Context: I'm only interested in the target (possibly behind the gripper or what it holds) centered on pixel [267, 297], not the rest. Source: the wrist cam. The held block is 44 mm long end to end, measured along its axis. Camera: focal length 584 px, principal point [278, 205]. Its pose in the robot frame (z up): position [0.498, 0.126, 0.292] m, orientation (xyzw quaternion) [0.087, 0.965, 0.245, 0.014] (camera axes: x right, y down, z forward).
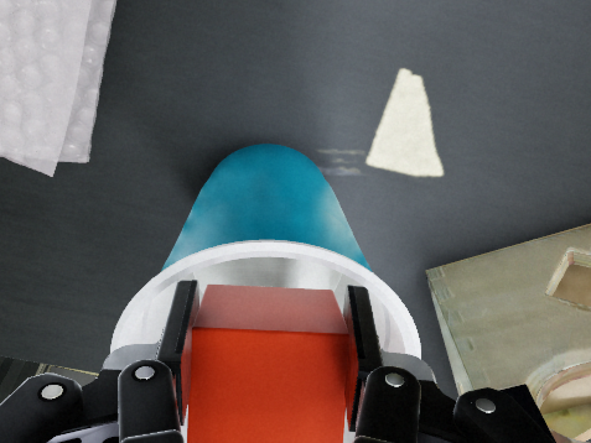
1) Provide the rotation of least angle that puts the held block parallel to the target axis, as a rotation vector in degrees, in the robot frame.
[-20, 4, 0]

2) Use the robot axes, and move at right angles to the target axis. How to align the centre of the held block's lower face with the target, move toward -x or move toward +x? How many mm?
-x, 0.5 mm

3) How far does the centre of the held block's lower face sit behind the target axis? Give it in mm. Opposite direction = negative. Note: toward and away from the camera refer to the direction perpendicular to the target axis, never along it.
1.6

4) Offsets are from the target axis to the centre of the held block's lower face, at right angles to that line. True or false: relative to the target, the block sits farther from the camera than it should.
True

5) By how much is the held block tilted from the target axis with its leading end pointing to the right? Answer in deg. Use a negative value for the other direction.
0

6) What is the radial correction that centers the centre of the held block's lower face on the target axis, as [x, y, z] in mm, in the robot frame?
[-0.5, -1.5, 0.0]

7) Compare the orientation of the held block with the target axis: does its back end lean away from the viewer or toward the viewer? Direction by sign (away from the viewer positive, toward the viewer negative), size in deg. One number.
-20

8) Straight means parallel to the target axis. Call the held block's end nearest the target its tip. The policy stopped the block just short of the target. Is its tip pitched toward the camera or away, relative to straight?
Its tip is pitched away from the camera.

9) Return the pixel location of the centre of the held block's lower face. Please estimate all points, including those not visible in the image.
[267, 346]

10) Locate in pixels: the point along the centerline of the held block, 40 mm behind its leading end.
[267, 400]

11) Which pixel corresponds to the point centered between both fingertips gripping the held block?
[271, 307]

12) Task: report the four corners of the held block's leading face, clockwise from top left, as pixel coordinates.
[206, 283], [333, 289], [325, 407], [202, 402]

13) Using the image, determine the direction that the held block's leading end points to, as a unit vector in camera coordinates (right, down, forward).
[-0.02, -0.14, 0.99]

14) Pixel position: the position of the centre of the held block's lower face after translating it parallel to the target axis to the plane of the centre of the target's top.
[267, 300]

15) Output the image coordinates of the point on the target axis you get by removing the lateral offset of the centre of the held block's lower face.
[267, 343]
